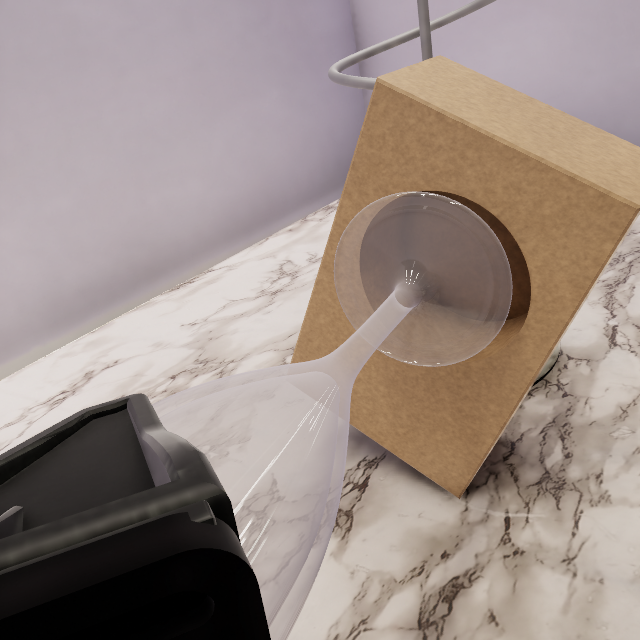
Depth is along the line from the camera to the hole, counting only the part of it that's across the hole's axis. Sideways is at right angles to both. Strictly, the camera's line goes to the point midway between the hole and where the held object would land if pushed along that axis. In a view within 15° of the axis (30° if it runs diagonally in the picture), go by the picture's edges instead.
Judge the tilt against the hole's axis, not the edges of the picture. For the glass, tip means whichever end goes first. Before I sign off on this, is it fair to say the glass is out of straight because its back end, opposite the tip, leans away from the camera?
No

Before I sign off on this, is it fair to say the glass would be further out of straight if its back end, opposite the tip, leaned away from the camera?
No

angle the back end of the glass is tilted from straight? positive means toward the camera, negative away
+9°

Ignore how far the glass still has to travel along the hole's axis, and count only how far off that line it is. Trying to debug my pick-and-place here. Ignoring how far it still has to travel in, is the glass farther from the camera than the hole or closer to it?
Farther

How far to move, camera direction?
1 mm toward the camera.

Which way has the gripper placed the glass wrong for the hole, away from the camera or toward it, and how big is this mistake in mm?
Away from the camera, 1 mm.

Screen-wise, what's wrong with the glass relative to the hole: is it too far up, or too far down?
It's too far up on the screen.

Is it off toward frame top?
Yes

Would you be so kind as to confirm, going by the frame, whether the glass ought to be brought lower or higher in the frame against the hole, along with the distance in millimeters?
Lower, 5 mm
